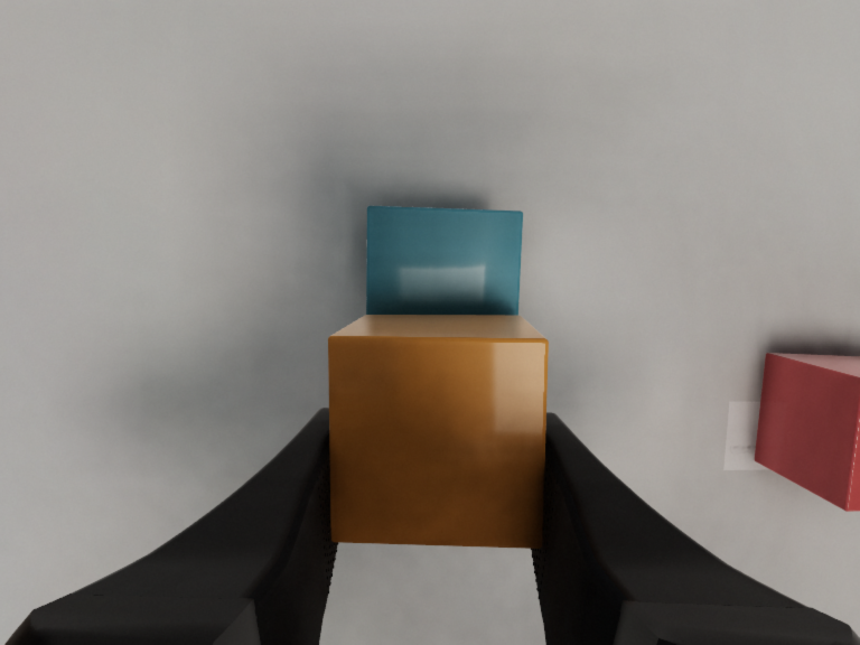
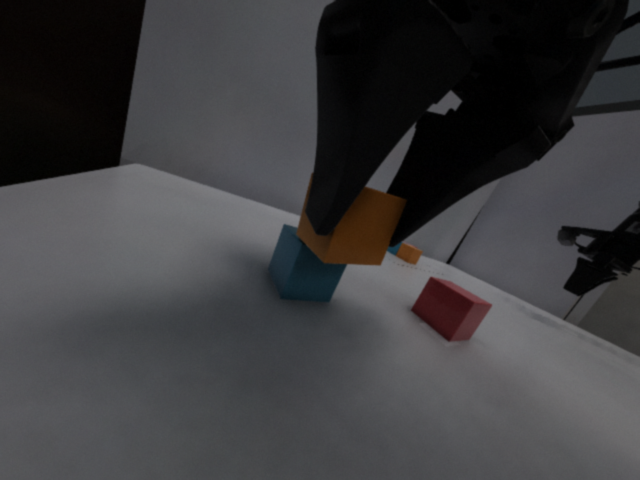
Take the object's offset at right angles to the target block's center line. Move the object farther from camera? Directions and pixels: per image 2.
Yes
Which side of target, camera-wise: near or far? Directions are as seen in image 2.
Near.
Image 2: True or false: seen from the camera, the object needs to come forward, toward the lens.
False
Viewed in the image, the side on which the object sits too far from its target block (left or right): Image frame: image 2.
Right
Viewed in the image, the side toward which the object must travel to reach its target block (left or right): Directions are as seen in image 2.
Left
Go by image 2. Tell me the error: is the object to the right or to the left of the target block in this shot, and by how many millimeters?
To the right, 15.0 millimeters
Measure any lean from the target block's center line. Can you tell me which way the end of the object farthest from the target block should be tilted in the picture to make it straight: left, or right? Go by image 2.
Right
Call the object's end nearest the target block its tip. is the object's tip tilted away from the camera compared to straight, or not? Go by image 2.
yes
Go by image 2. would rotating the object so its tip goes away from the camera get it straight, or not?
no
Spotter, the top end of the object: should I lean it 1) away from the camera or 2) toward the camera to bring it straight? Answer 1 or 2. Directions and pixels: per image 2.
1
